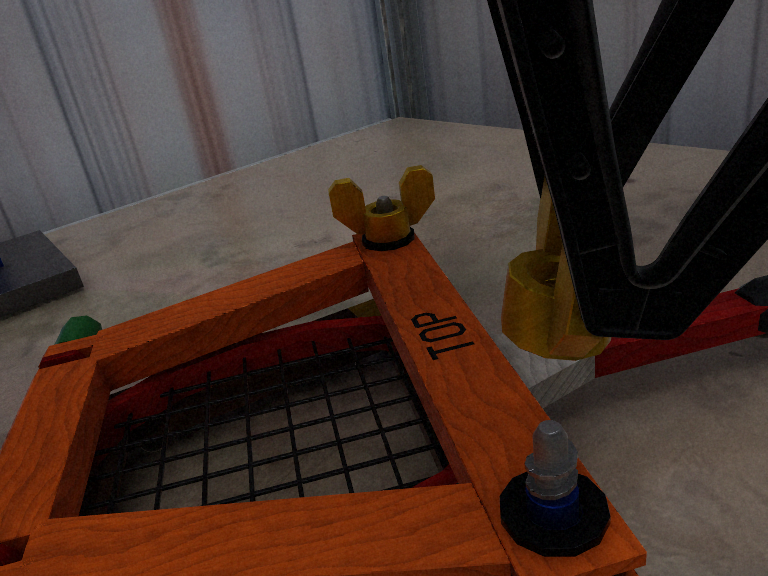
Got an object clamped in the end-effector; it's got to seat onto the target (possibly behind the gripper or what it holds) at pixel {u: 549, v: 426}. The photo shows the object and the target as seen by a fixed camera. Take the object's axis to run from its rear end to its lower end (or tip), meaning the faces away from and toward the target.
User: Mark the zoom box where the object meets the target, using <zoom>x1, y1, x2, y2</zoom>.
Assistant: <zoom>430, 250, 670, 490</zoom>
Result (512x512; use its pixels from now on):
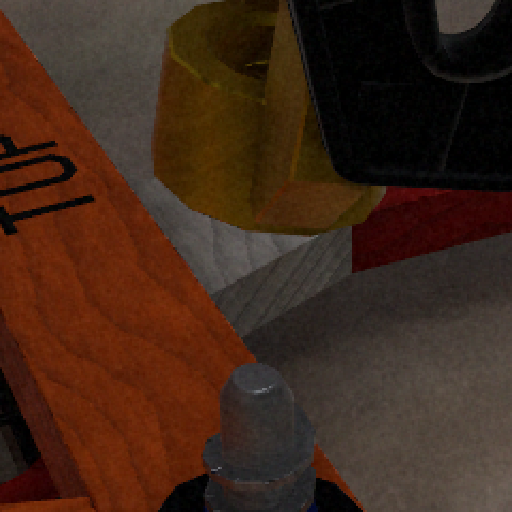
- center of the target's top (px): (255, 376)
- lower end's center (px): (264, 173)
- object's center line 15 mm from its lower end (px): (289, 38)
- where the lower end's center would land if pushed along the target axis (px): (271, 382)
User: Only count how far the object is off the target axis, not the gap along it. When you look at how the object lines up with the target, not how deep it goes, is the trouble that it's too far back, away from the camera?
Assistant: No
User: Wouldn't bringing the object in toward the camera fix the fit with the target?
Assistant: No
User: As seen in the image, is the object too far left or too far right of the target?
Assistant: Too far right
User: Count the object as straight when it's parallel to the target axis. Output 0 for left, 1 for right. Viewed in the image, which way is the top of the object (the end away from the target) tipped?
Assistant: 1
